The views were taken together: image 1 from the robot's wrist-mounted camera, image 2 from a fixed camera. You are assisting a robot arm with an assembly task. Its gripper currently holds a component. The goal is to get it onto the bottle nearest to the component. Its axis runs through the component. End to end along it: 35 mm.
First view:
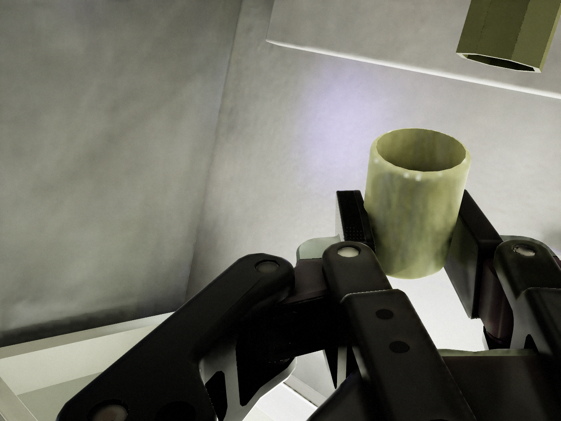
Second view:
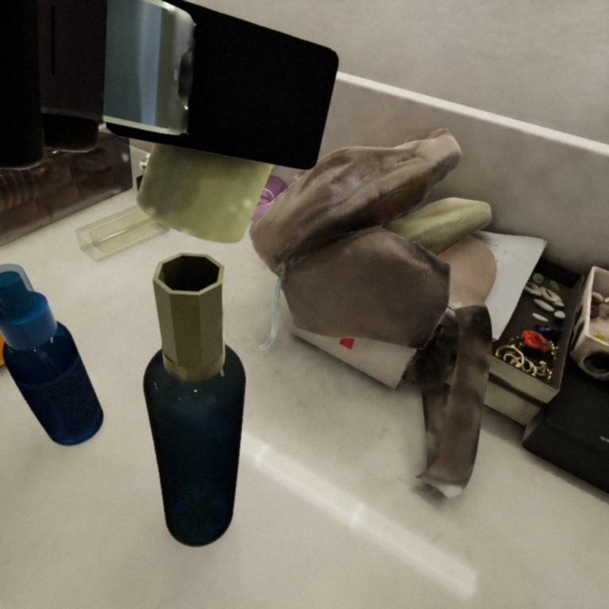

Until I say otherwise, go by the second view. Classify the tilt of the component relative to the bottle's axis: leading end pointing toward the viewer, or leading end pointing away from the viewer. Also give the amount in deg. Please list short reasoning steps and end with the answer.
If it were straight, the component would be seen about 59° from end-on
It's seen about 76° from end-on
Its rear end leans 76 - 59 = 17° away from the viewer, so its leading end points toward the viewer
So: 17° toward
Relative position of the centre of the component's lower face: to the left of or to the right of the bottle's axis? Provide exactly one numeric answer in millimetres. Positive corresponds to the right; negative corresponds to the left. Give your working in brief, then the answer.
Leading end at (190, 222), bottle at (189, 272)
Gap along the axis ≈ 24.3 mm
Pushed straight on, it lands at (195, 300)
Its miss has a component of 4.1 px to the right
Scale that way ≈ 3.68 px/mm
Offset = 4.1 / 3.68 = 1.1 mm
So: +1.1
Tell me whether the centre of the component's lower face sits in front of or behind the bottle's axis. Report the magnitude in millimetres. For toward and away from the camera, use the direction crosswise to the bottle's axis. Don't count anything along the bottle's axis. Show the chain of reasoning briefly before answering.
The second view: leading end at (190, 222), bottle at (189, 272)
The first view: leading end at (420, 148), bottle at (498, 62)
Let g be the gap along the axis, d the offset away from the second view's camera, and s the offset to the right in the second view
s ≈ 1.1 mm
In the second view it looks 11.6 mm out along the axis: 0.79 g + 0.61 d = 11.6
In the first view it looks -11.6 mm across the axis (right is positive): 0.91 d - 0.42 s = -11.6
Solving: g = 24.1 mm, d = -12.2 mm
So: 12.2 mm in front
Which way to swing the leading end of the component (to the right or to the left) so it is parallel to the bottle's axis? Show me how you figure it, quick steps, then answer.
Leading end at (190, 222)
10 mm back along its center line: (204, 181)
If it were straight, that would be at (187, 182)
The difference has a component of 16.9 px to the right
At about 4.65 px/mm, that's 16.9 / 4.65 = 3.6 mm
Its rear end leans asin(3.6 / 10) = 21° that way, so its leading end points to the left
So: right
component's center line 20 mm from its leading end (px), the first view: (411, 212)
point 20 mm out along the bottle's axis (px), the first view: (472, 143)
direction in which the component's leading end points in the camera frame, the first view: [-0.02, -0.81, -0.59]
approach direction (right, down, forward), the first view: [0.23, -0.95, -0.22]
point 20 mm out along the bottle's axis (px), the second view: (184, 211)
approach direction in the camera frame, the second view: [-0.12, 0.74, 0.66]
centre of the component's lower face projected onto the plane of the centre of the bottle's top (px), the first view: (449, 50)
